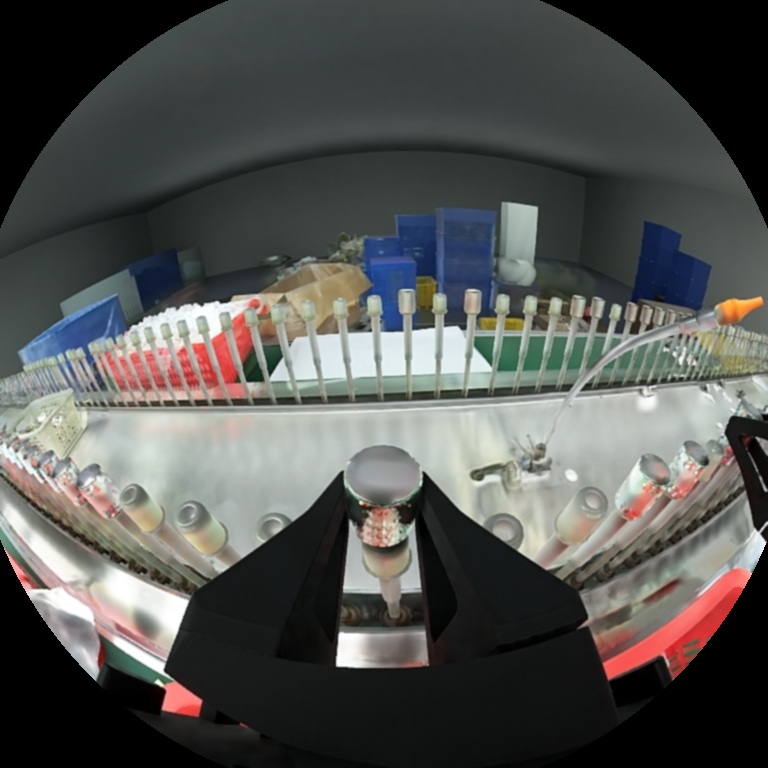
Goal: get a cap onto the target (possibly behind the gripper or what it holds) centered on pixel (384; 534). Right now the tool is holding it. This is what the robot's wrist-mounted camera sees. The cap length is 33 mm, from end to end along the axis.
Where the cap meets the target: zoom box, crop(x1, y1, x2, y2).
crop(320, 450, 450, 580)
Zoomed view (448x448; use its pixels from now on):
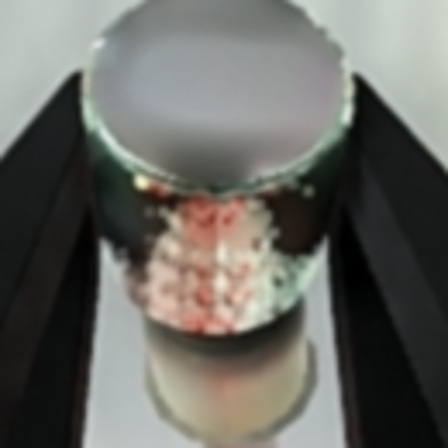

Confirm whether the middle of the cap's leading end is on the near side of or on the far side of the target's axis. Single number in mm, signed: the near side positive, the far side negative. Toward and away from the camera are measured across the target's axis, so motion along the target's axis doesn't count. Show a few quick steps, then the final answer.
Bottom at (213, 236), target at (220, 291)
Gap along the axis ≈ 5.6 mm
Pushed straight on, it lands at (216, 257)
Its miss has a component of 34.2 px to the far side
Scale that way ≈ 7.14 px/mm
Offset = 34.2 / 7.14 = 4.8 mm
Answer: -4.8

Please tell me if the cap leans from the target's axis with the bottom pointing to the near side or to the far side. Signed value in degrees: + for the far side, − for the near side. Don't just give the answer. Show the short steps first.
If it were straight, the cap would be seen about 29° from end-on
It's seen about 28° from end-on
Its back end leans 29 - 28 = 1° to the near side, so its bottom points to the far side
Answer: +1

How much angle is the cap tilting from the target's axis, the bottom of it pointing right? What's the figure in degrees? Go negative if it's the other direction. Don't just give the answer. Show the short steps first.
Bottom at (213, 236)
30 mm back along its center line: (217, 90)
If it were straight, that would be at (196, 87)
The difference has a component of 20.7 px right
At about 10.61 px/mm, that's 20.7 / 10.61 = 2.0 mm
Its back end leans asin(2.0 / 30) = 4° that way, so its bottom points left
Answer: -4

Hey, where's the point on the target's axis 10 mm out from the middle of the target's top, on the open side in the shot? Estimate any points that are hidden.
(216, 254)

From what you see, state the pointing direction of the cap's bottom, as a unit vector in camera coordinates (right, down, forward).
[-0.02, 0.81, 0.58]
